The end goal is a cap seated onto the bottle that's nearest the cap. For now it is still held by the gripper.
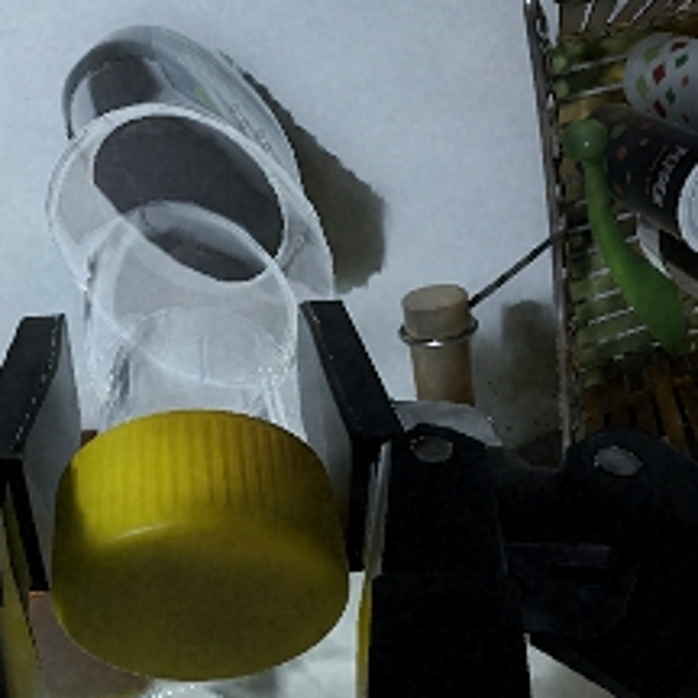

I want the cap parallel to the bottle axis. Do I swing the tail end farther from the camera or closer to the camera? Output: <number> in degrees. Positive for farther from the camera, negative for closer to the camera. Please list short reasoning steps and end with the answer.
If it were straight, the cap would be seen about 39° from end-on
It's seen about 49° from end-on
Its tail end leans 49 - 39 = 10° farther from the camera, so its leading end points closer to the camera
Answer: -10
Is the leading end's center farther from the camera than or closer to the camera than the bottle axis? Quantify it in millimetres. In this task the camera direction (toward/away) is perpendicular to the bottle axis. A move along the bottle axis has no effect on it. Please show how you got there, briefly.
Leading end at (194, 507), bottle at (197, 465)
Gap along the axis ≈ 14.6 mm
Pushed straight on, it lands at (191, 444)
Its miss has a component of 21.0 px closer to the camera
Scale that way ≈ 5.69 px/mm
Offset = 21.0 / 5.69 = 3.7 mm
Answer: 3.7 mm closer
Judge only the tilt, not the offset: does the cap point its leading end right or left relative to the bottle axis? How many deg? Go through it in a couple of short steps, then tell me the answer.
Leading end at (194, 507)
10 mm back along its center line: (199, 569)
If it were straight, that would be at (197, 559)
The difference has a component of 0.9 px right
At about 8.58 px/mm, that's 0.9 / 8.58 = 0.1 mm
Its tail end leans asin(0.1 / 10) = 1° that way, so its leading end points left
Answer: 1° left
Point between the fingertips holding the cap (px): (188, 359)
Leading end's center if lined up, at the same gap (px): (201, 529)
